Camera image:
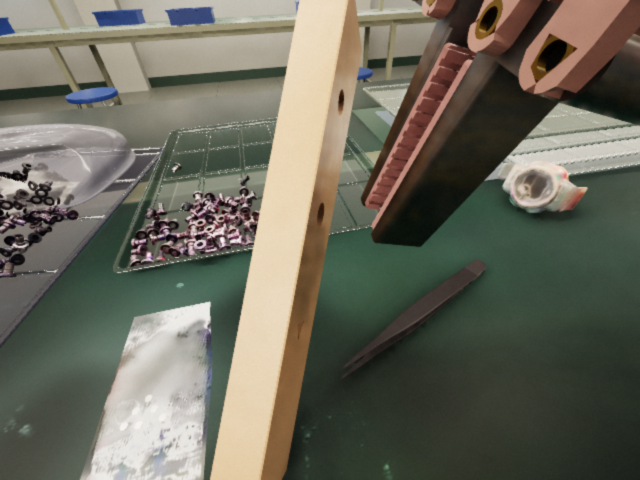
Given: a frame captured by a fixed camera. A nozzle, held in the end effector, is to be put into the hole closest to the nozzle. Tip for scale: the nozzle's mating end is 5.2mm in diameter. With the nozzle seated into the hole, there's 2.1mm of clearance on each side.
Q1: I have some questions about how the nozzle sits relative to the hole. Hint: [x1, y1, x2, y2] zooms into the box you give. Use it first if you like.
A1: [290, 140, 390, 240]
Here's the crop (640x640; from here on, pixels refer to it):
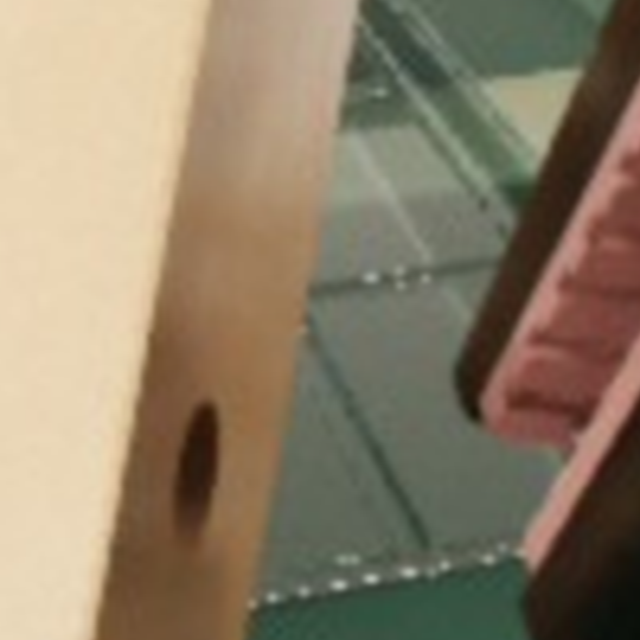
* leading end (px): (565, 461)
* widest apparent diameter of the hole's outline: 158 px
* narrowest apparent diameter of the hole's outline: 40 px
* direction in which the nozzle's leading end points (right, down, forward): [-0.96, -0.17, 0.21]
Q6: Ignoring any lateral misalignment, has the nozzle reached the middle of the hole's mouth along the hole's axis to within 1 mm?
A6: no
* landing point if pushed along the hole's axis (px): (238, 415)
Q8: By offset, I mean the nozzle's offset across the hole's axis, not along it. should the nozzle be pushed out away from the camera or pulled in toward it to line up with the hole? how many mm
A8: pulled in toward the camera, 8 mm
